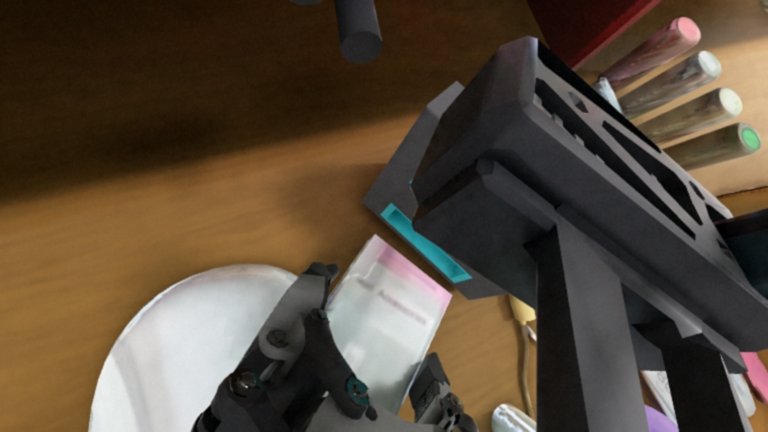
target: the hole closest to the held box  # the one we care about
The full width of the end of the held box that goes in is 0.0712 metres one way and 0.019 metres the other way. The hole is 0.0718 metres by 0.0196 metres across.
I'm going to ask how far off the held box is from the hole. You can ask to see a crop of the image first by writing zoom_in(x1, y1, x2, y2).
zoom_in(320, 150, 570, 400)
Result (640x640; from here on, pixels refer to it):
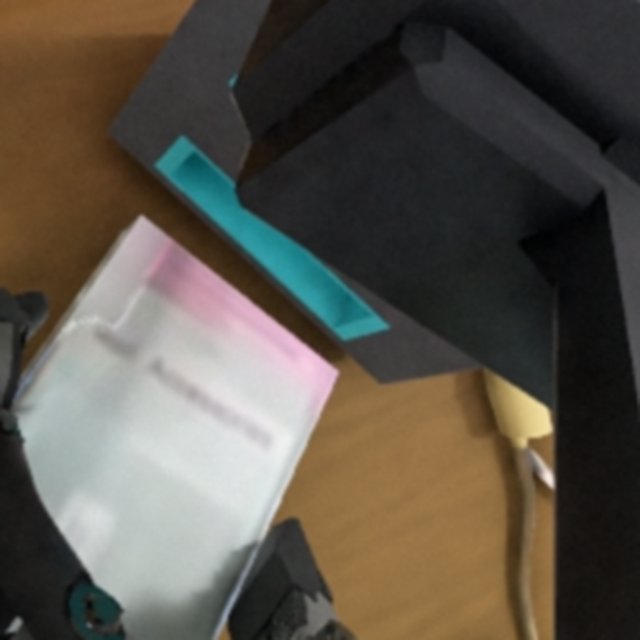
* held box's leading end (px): (227, 299)
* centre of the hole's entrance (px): (267, 242)
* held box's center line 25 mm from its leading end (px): (182, 373)
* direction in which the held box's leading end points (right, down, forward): [0.53, -0.71, 0.46]
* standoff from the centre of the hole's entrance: 22.7 mm
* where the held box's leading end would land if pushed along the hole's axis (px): (265, 245)
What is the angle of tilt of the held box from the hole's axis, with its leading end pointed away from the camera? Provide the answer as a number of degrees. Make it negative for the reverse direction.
-5
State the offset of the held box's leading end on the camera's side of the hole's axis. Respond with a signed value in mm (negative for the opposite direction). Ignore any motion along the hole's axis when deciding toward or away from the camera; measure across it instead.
-1.9
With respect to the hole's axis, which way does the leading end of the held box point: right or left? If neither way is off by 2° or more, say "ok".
left
